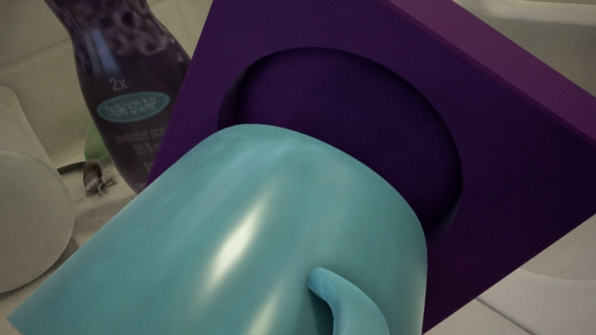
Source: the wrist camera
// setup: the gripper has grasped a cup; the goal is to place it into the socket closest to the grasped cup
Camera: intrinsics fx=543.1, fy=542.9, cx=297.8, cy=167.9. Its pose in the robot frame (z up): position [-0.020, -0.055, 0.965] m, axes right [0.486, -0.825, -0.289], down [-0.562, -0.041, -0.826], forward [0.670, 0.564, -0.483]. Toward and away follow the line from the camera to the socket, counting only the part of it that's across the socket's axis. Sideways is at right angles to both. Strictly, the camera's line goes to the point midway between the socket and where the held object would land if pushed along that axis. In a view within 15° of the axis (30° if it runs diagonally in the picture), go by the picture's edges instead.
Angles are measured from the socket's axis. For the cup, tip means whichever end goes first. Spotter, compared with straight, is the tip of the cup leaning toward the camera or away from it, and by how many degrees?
Toward the camera, 23°

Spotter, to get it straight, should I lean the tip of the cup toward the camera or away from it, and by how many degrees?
Away from the camera, 23°

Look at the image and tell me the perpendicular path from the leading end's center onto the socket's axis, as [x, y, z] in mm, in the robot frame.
[-0.3, 2.7, -2.1]

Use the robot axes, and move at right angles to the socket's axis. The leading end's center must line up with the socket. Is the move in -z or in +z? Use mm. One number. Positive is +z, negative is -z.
-2.1

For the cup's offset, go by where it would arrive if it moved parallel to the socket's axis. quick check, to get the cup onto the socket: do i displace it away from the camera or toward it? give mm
away from the camera, 3.4 mm

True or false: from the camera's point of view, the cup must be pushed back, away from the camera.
True

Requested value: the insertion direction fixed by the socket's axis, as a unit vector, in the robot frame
[0.99, 0.11, 0.00]

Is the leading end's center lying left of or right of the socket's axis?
right

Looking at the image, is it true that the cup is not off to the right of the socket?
No

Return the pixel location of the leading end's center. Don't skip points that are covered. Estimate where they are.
(317, 195)

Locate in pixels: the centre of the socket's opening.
(330, 168)

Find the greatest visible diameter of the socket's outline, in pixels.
261

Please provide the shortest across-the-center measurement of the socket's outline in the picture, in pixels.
198

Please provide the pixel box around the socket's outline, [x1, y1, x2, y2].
[218, 47, 461, 264]

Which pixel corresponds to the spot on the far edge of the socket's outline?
(287, 240)

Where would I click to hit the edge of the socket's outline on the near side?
(391, 69)

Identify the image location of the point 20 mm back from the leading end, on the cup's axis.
(284, 256)

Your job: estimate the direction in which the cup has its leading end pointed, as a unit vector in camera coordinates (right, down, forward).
[0.45, -0.79, 0.41]

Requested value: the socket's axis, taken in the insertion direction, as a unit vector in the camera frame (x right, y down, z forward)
[0.39, -0.56, 0.73]

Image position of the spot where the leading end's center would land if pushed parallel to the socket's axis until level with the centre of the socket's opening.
(337, 163)

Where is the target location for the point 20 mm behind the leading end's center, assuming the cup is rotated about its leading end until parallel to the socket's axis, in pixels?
(288, 242)

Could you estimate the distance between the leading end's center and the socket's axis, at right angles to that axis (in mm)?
3.4
